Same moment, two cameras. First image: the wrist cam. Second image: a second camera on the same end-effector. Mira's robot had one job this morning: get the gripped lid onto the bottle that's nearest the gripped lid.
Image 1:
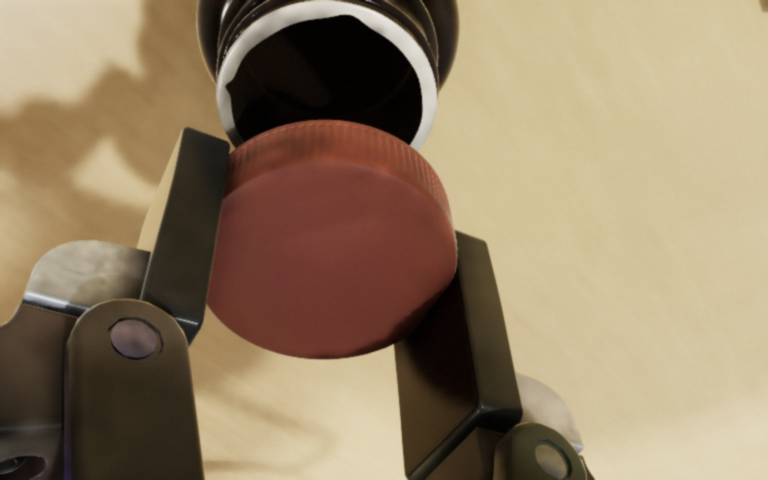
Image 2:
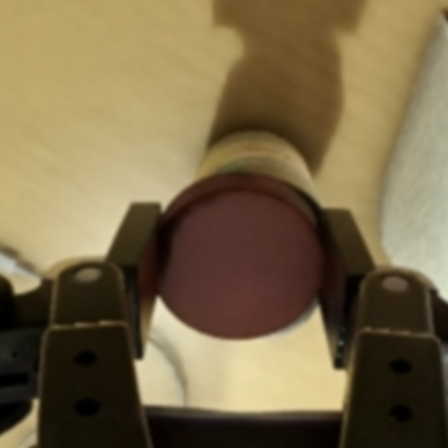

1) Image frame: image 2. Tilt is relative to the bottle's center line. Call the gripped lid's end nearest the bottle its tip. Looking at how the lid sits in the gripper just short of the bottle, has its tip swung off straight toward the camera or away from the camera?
Its tip has swung 3.7° toward the camera.
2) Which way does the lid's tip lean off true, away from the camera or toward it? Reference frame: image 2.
Toward
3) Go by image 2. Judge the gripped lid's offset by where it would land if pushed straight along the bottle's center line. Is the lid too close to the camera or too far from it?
Too close
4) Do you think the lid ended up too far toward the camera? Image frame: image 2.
Yes
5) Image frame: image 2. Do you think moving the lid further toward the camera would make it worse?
Yes
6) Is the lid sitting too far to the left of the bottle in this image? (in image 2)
Yes
